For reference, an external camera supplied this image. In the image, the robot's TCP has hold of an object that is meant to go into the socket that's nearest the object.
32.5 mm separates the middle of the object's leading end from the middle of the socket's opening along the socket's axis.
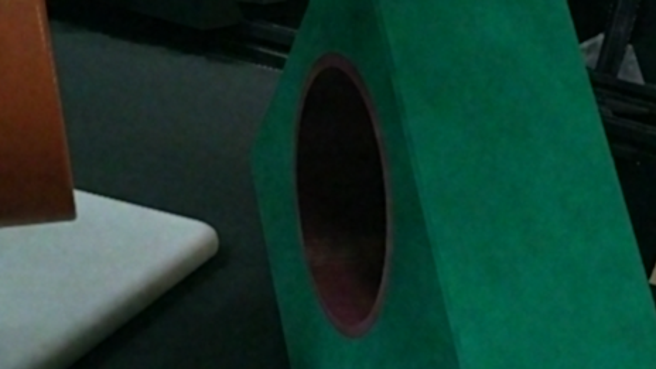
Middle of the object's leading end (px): (58, 88)
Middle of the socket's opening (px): (335, 200)
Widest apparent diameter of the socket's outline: 261 px
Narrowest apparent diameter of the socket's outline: 87 px
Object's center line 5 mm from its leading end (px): (8, 85)
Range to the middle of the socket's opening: 10.4 cm
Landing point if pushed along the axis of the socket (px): (311, 105)
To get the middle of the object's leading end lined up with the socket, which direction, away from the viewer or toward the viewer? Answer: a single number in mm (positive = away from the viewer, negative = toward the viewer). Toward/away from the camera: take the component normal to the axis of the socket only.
-9
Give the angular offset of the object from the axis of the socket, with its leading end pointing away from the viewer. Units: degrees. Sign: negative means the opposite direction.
-0.9
